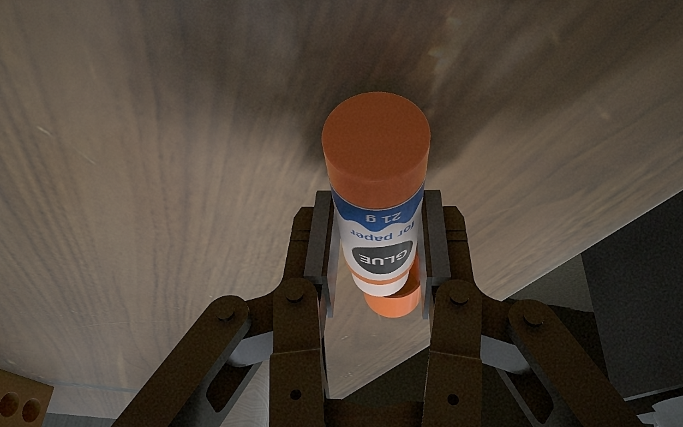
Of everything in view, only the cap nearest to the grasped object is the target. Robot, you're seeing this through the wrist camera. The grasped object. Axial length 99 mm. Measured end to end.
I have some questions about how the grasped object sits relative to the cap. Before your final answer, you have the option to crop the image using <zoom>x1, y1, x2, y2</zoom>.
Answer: <zoom>250, 60, 510, 320</zoom>
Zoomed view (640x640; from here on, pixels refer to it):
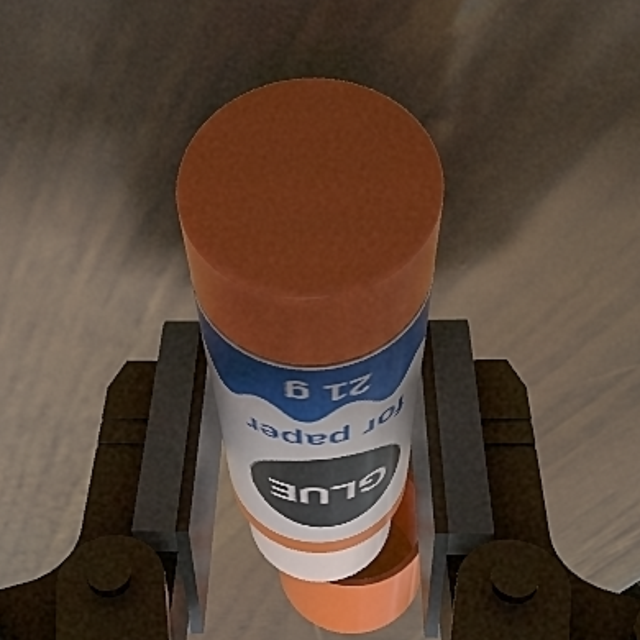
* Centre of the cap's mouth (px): (351, 513)
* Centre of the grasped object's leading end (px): (319, 513)
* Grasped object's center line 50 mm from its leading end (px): (315, 388)
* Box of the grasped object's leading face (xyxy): [249, 449, 390, 581]
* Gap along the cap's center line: 4.2 mm
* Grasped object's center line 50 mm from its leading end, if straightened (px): (315, 360)
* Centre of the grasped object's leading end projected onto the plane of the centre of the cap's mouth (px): (320, 524)

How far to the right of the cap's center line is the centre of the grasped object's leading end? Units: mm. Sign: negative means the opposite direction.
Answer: -5.5

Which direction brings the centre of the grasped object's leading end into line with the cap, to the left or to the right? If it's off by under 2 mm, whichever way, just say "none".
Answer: Right

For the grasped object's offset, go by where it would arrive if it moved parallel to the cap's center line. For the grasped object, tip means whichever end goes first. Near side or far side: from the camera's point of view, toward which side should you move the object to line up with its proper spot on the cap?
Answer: Far side

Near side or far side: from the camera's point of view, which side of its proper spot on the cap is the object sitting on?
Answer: Near side

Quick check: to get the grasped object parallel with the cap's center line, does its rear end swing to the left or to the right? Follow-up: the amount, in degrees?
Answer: 0°

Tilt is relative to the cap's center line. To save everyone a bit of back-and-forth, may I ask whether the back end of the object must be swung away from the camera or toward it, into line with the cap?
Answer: Away

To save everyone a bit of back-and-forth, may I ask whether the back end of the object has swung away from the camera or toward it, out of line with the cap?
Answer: Toward
